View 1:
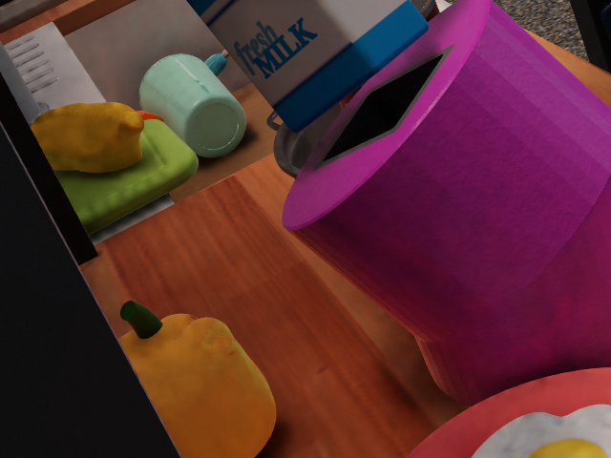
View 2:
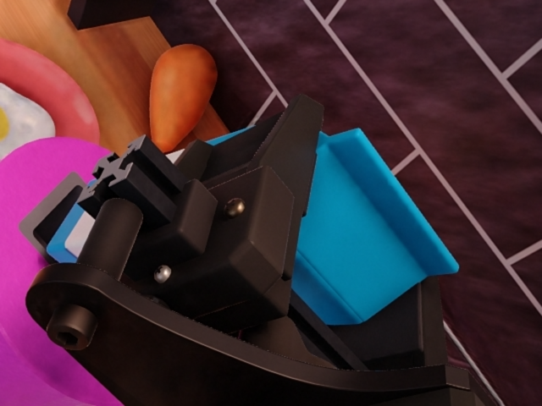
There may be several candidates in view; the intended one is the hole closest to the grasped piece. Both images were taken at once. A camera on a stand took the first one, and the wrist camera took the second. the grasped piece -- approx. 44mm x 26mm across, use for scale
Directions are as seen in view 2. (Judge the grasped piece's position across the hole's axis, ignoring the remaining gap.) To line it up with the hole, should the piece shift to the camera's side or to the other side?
the other side
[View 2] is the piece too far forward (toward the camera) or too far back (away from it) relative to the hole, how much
too far forward, 2.1 mm
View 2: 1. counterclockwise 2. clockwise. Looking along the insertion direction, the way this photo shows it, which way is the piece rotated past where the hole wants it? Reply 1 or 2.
1
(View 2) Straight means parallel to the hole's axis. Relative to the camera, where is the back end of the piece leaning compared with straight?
Toward the camera
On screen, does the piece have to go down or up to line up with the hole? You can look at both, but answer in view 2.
Up
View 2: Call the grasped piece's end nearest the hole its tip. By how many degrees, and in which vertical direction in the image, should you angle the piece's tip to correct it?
9° down
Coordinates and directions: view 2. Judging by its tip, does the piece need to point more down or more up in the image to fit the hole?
down
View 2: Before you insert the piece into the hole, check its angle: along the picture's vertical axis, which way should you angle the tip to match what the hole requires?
Down
